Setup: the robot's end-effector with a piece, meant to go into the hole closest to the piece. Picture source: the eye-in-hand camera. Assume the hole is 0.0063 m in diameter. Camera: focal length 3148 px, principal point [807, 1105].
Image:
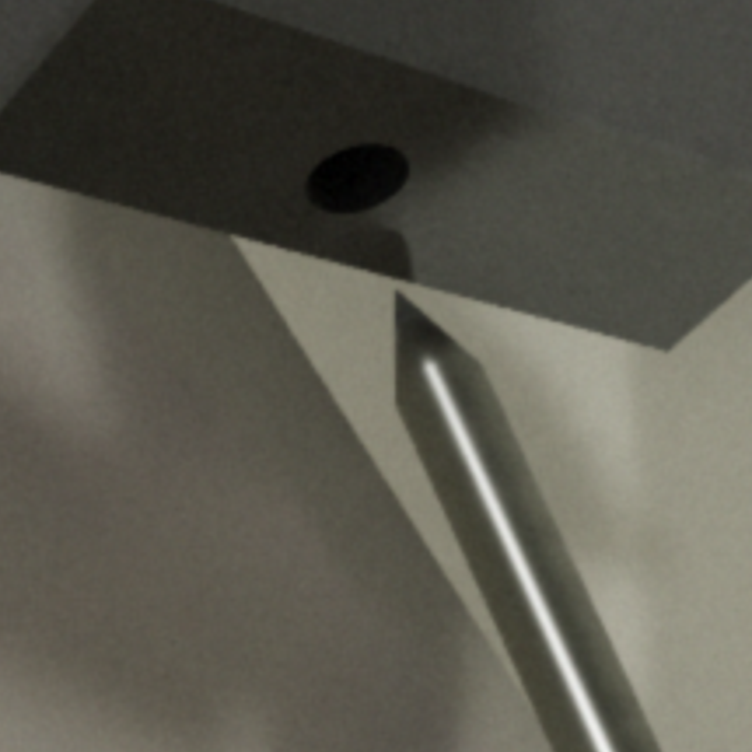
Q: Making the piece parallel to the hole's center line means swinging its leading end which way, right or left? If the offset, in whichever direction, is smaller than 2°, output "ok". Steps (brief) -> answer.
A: Leading end at [394, 286]
20 mm back along its center line: [527, 580]
If it were straight, that would be at [490, 582]
The difference has a component of 35.5 px right
At about 17.76 px/mm, that's 35.5 / 17.76 = 2.0 mm
Its back end leans asin(2.0 / 20) = 6° that way, so its leading end points left
Answer: Right

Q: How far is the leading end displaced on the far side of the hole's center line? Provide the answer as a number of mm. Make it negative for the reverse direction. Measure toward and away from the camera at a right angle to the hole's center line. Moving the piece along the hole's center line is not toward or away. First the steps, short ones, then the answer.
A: Leading end at [394, 286], hole at [357, 179]
Gap along the axis ≈ 7.5 mm
Pushed straight in, it lands at [359, 181]
Its miss has a component of 2.2 px farther from the camera
Scale that way ≈ 10.28 px/mm
Offset = 2.2 / 10.28 = 0.2 mm
Answer: +0.2

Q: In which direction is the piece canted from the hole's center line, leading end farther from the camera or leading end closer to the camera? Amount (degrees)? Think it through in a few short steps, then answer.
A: If it were straight, the piece would be seen about 57° from end-on
It's seen about 61° from end-on
Its back end leans 61 - 57 = 4° farther from the camera, so its leading end points closer to the camera
Answer: Closer, 4°
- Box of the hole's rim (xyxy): [305, 144, 409, 213]
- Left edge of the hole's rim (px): [305, 195]
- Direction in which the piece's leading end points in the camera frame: [-0.41, -0.89, 0.22]
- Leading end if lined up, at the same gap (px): [391, 285]
